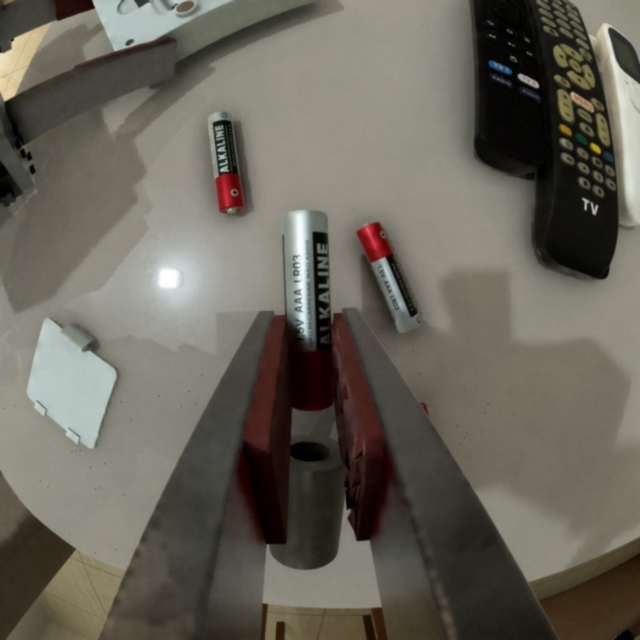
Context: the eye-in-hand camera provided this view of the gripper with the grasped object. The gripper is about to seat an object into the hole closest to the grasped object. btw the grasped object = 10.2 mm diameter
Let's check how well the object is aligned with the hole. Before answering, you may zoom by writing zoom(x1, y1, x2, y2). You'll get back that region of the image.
zoom(150, 200, 450, 500)
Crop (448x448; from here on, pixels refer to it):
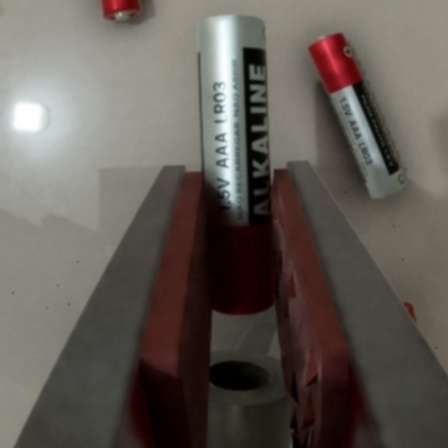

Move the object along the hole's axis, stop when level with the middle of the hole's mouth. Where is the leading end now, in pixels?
(237, 382)

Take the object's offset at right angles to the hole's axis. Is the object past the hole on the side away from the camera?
No

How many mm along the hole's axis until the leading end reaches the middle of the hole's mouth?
12.8 mm

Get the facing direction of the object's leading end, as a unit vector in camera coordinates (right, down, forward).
[0.04, 0.99, 0.10]

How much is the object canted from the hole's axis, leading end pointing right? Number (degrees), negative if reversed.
+6

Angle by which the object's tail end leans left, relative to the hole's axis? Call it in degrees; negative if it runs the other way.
+6

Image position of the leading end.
(241, 311)

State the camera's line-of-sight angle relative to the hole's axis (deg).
62

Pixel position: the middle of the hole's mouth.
(237, 375)

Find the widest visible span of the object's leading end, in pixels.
64

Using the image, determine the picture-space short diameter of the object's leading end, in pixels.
23

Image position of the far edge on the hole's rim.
(238, 361)
